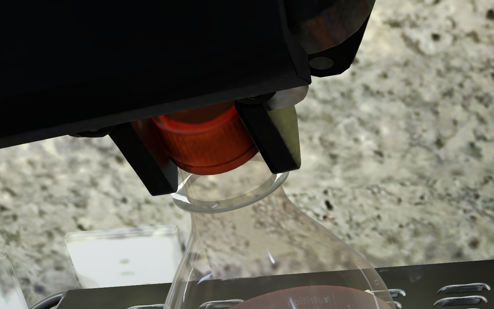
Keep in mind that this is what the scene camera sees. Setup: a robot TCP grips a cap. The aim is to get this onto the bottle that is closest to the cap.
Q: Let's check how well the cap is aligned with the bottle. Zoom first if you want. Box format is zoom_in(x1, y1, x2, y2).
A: zoom_in(120, 30, 320, 230)
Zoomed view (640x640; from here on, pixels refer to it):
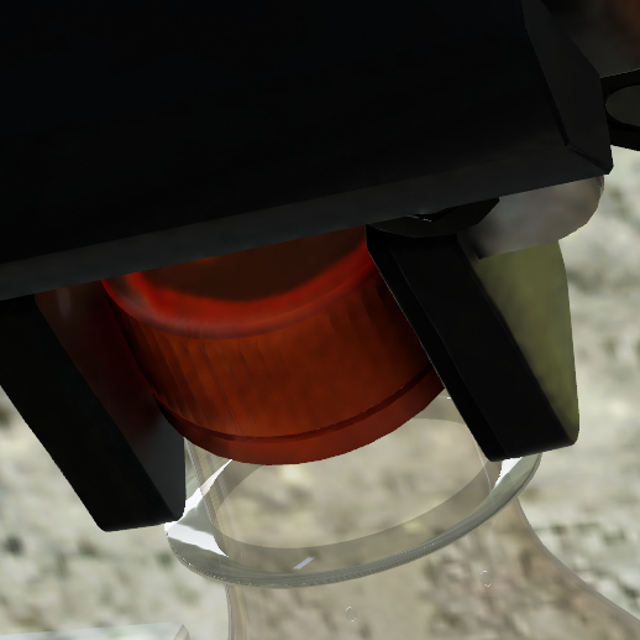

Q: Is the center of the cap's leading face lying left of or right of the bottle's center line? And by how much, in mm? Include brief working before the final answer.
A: Bottom at (314, 324), bottle at (349, 469)
Gap along the axis ≈ 13.6 mm
Pushed straight on, it lands at (356, 464)
Its miss has a component of 8.3 px right
Scale that way ≈ 11.83 px/mm
Offset = 8.3 / 11.83 = 0.7 mm
=> 0.7 mm right

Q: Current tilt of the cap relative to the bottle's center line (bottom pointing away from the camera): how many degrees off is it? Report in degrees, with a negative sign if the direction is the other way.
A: 22
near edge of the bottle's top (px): (375, 555)
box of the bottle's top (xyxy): [162, 372, 539, 571]
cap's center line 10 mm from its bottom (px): (279, 247)
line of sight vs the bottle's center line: 64°
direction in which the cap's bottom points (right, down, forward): [0.28, 0.61, 0.74]
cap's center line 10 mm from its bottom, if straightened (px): (282, 218)
